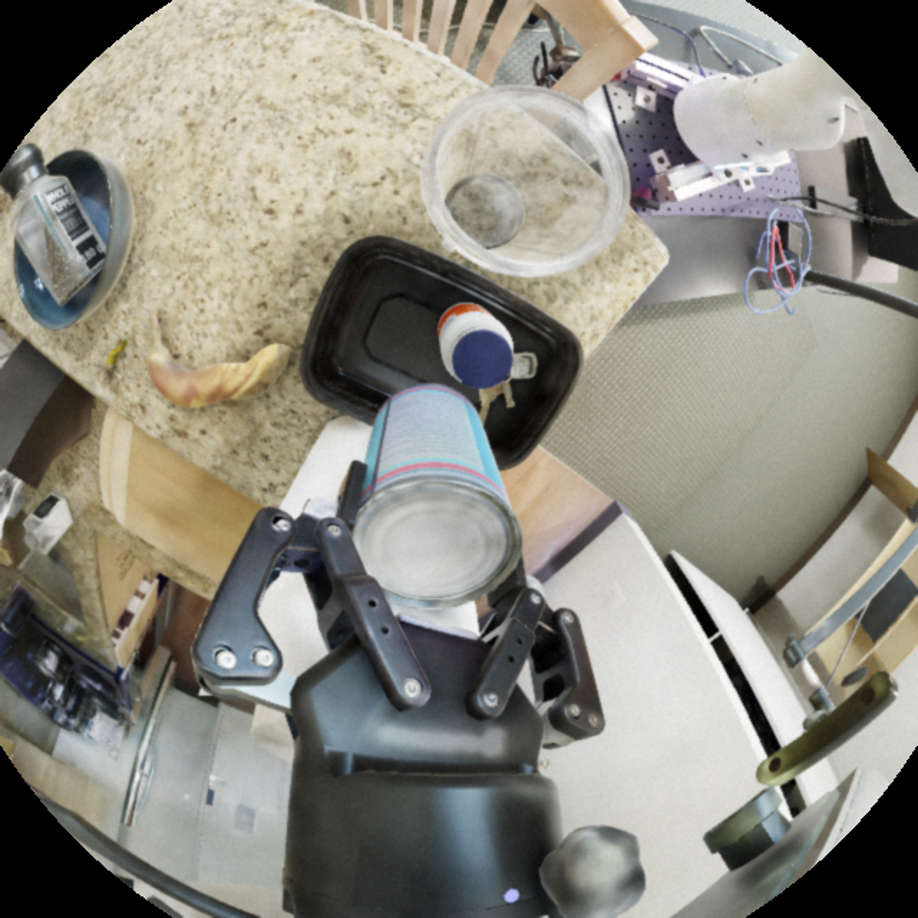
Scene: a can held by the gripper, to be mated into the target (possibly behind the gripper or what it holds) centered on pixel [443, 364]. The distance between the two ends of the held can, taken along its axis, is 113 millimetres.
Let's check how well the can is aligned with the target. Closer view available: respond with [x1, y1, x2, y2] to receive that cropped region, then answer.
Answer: [170, 50, 690, 570]
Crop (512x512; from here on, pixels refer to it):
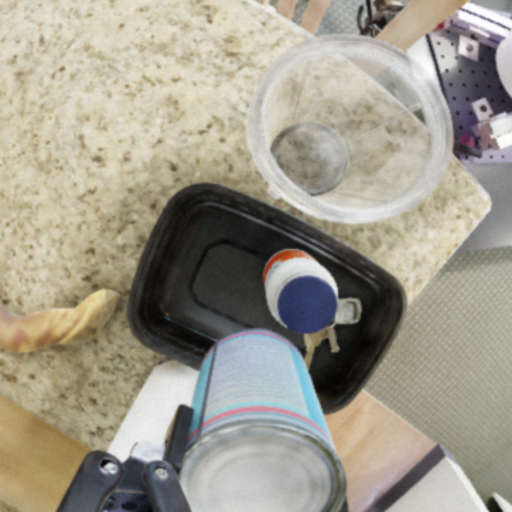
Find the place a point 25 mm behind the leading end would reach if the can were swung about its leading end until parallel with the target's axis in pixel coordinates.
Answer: (253, 396)
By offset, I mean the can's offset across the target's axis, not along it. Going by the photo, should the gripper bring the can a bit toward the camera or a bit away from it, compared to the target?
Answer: A bit toward the camera, 26.0 mm.
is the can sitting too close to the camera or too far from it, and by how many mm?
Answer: too far from the camera, 26.0 mm
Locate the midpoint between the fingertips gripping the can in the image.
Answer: (258, 441)
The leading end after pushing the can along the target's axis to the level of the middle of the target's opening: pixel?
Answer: (252, 340)
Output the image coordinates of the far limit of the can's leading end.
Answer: (258, 422)
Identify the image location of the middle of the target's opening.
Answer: (269, 309)
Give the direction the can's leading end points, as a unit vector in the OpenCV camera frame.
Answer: [-0.09, -0.50, 0.86]
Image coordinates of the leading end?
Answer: (253, 378)
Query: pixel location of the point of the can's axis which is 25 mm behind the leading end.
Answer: (253, 396)
